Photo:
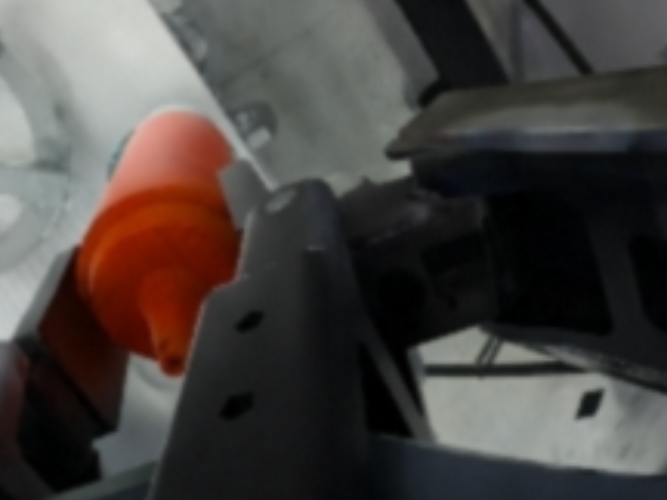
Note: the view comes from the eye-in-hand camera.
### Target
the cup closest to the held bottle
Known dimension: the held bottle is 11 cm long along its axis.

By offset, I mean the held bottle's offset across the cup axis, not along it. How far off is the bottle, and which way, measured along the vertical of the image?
10.9 mm toward the top
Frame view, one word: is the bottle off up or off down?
up
